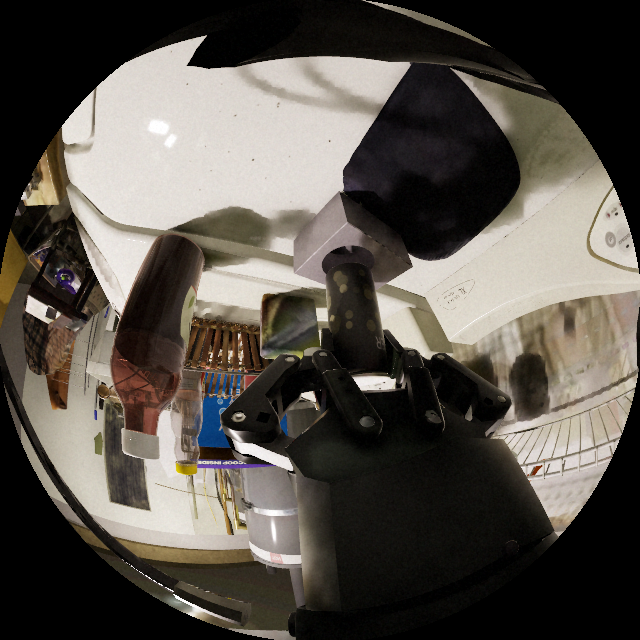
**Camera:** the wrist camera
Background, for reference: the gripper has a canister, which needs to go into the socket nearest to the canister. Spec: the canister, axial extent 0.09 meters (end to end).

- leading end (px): (348, 275)
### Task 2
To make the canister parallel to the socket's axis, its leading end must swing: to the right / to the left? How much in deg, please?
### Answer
left, 1 degree
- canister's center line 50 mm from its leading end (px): (356, 330)
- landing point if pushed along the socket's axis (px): (347, 269)
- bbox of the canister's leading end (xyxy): [325, 261, 371, 288]
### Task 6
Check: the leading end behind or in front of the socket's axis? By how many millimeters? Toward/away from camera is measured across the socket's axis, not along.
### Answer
behind, 6.9 mm
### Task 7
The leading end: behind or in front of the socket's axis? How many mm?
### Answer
behind, 6.9 mm
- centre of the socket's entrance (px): (348, 264)
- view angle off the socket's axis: 51 degrees
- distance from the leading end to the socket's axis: 7.1 mm
